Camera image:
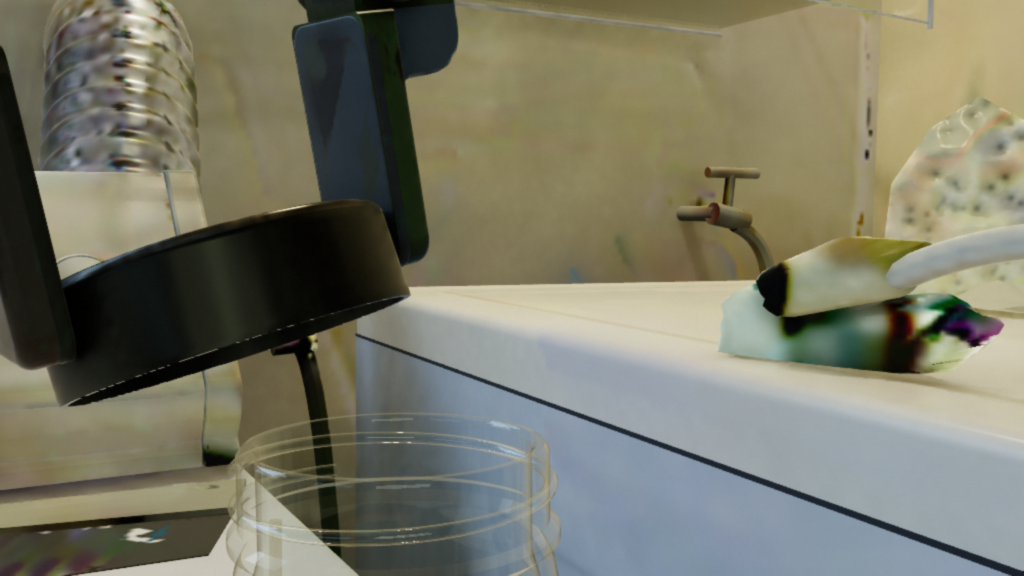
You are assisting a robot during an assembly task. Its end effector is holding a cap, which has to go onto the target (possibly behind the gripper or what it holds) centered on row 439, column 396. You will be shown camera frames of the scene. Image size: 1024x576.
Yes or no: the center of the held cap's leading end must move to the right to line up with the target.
Yes
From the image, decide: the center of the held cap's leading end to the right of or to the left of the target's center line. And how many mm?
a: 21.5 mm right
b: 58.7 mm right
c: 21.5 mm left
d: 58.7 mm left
c
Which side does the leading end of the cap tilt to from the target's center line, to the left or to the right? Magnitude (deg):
18° right
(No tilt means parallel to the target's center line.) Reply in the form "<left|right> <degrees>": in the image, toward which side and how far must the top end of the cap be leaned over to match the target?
right 18
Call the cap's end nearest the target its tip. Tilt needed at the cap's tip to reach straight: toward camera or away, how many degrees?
Away, 9°
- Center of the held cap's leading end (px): (244, 351)
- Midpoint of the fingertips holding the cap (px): (231, 318)
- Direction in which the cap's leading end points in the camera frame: [0.32, 0.95, -0.03]
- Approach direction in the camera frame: [-0.01, 1.00, 0.07]
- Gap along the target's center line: 12.7 mm
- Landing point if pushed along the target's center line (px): (244, 438)
